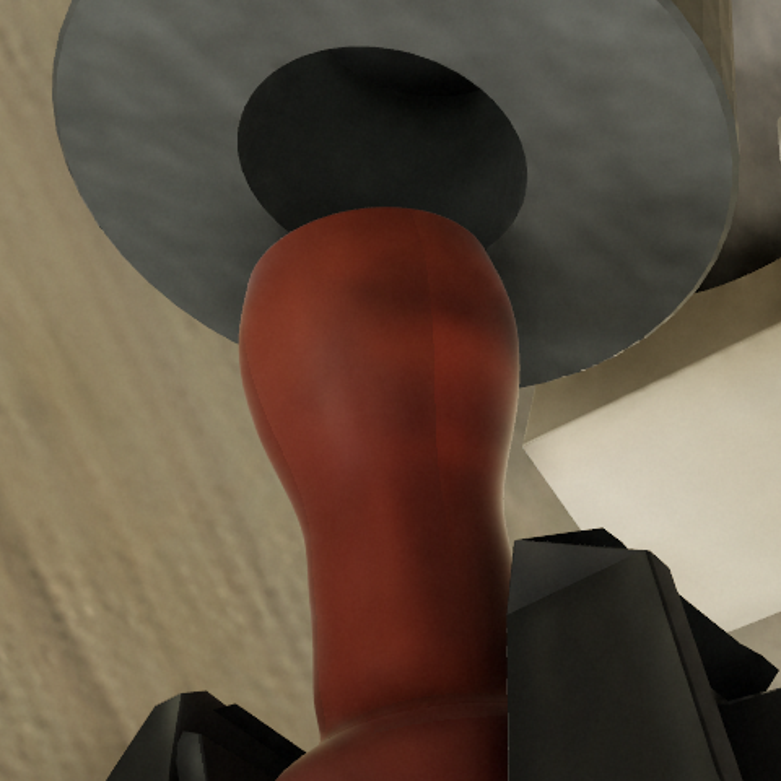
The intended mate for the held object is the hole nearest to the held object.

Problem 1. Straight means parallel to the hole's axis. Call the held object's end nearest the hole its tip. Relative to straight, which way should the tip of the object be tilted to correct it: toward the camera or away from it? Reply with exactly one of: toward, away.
away
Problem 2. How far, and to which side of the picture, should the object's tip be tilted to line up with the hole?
18° to the right
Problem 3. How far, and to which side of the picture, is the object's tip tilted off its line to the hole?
18° to the left
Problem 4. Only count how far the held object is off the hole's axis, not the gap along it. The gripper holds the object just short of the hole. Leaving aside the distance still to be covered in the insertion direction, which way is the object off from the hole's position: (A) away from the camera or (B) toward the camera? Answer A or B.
A
